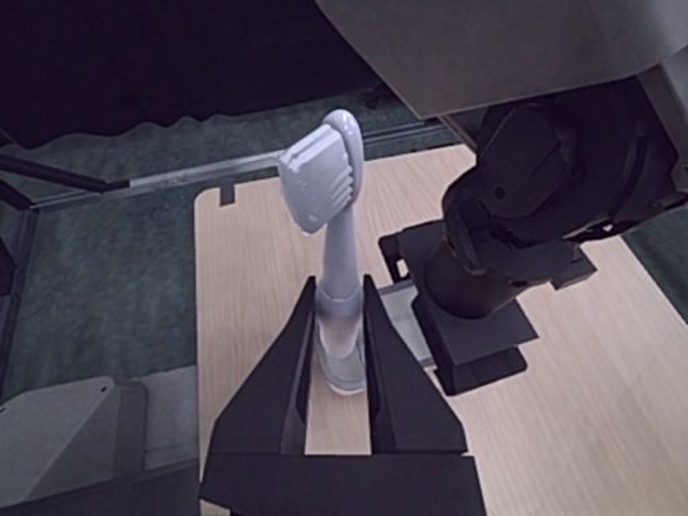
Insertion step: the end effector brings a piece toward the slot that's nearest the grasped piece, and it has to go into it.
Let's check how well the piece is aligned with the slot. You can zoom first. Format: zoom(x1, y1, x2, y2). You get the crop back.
zoom(270, 270, 430, 430)
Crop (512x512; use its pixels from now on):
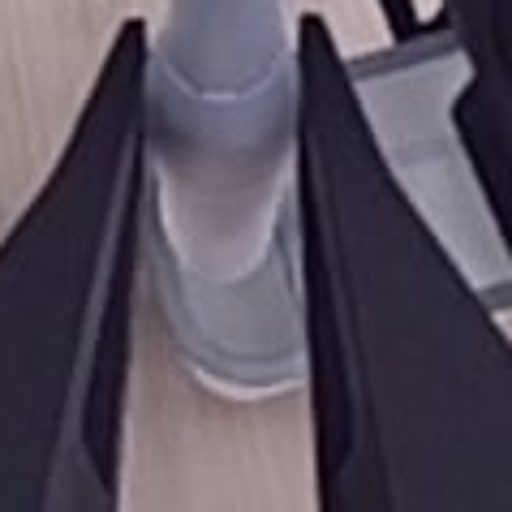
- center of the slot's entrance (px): [222, 237]
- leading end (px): [221, 234]
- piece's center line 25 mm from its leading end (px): [221, 216]
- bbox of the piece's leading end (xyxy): [174, 188, 267, 283]
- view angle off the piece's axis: 9°
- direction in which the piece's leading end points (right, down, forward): [-0.01, 0.42, 0.91]
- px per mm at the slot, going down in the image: 3.8

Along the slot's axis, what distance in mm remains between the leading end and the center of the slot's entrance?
Can't tell exactly when looking along the axis: about 7 to 36 mm. A look from the side would settle it.
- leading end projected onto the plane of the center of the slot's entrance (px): [221, 244]
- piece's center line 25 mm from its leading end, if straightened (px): [219, 211]

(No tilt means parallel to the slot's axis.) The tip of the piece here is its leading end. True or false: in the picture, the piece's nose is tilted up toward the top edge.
True

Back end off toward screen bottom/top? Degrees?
Toward screen bottom, 3°

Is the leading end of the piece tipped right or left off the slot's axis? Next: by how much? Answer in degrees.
1° left

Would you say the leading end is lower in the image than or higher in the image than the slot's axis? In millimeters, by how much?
2 mm lower

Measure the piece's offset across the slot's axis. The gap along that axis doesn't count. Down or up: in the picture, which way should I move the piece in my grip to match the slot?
up
